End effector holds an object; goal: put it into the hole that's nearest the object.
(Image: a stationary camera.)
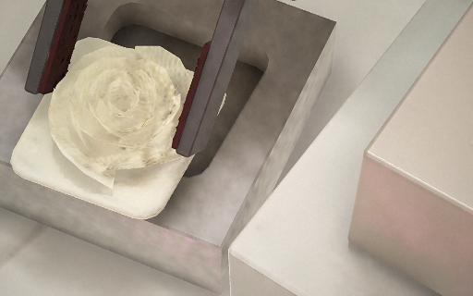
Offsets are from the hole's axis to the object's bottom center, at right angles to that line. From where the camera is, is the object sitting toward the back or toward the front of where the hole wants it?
front
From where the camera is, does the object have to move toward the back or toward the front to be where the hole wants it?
back
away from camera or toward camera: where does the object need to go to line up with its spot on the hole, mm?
away from camera, 28.0 mm
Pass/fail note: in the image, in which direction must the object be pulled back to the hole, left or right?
Right
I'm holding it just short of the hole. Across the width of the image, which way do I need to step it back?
To the right.
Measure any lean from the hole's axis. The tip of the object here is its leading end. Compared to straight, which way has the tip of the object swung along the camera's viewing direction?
Away from the camera
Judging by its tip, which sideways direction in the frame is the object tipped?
Right
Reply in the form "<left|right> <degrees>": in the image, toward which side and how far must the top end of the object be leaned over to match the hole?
right 2
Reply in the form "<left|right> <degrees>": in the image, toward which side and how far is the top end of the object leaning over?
left 2
